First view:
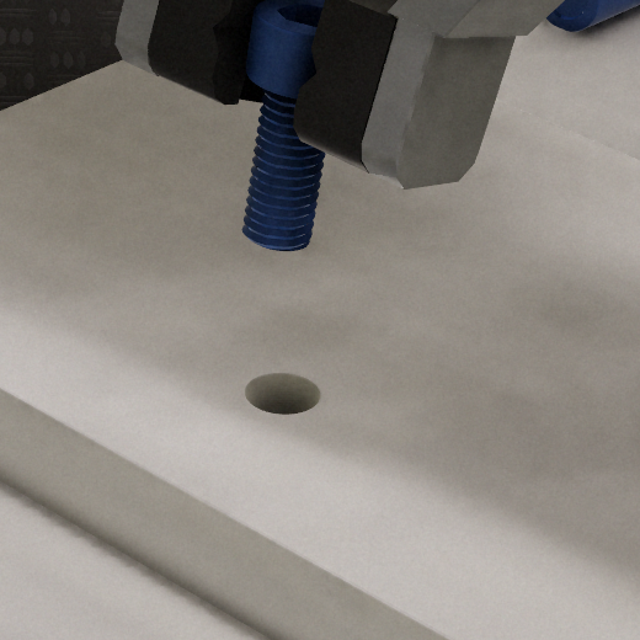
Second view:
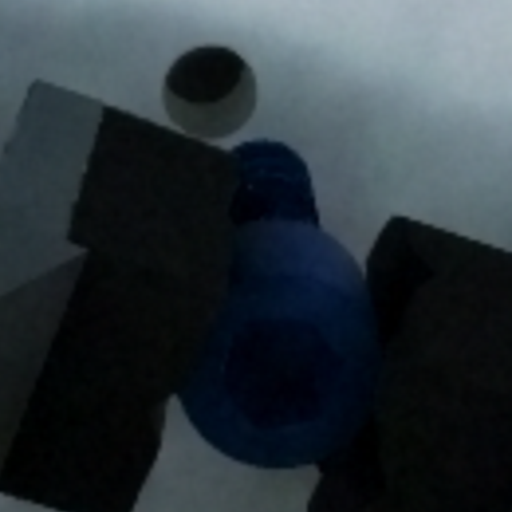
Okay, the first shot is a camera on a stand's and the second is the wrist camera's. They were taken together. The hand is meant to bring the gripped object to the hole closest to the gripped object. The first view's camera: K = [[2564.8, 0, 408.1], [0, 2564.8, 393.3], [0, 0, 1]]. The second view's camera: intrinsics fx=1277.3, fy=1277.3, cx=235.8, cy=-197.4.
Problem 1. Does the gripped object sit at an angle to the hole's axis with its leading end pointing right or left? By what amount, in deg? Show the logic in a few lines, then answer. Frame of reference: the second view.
Leading end at [260, 184]
20 mm back along its center line: [273, 308]
If it were straight, that would be at [292, 278]
The difference has a component of 18.7 px left
At about 15.05 px/mm, that's 18.7 / 15.05 = 1.2 mm
Its back end leans asin(1.2 / 20) = 3° that way, so its leading end points right
=> Right, 3°

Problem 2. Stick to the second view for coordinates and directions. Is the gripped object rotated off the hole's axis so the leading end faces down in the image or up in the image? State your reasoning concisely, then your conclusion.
Leading end at [260, 184]
20 mm back along its center line: [273, 308]
If it were straight, that would be at [292, 278]
The difference has a component of 30.6 px down in the image
At about 15.08 px/mm, that's 30.6 / 15.08 = 2.0 mm
Its back end leans asin(2.0 / 20) = 6° that way, so its leading end points up in the image
=> Up

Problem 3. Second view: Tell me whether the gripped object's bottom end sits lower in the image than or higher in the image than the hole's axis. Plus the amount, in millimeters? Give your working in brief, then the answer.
Leading end at [260, 184], hole at [210, 92]
Gap along the axis ≈ 19.2 mm
Pushed straight in, it lands at [239, 123]
Its miss has a component of 31.6 px down in the image
Scale that way ≈ 10.34 px/mm
Offset = 31.6 / 10.34 = 3.1 mm
=> Lower, 3.1 mm

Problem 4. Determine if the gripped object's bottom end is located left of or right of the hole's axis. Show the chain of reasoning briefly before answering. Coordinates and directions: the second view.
Leading end at [260, 184], hole at [210, 92]
Gap along the axis ≈ 19.2 mm
Pushed straight in, it lands at [239, 123]
Its miss has a component of 29.2 px right
Scale that way ≈ 10.34 px/mm
Offset = 29.2 / 10.34 = 2.8 mm
=> Right
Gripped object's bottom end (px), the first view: [276, 237]
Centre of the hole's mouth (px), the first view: [282, 392]
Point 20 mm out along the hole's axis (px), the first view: [291, 247]
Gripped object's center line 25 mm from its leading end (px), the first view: [307, 37]
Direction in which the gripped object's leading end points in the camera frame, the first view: [-0.17, 0.87, 0.47]
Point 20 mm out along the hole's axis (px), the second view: [226, 151]
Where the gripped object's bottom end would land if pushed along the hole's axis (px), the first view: [268, 374]
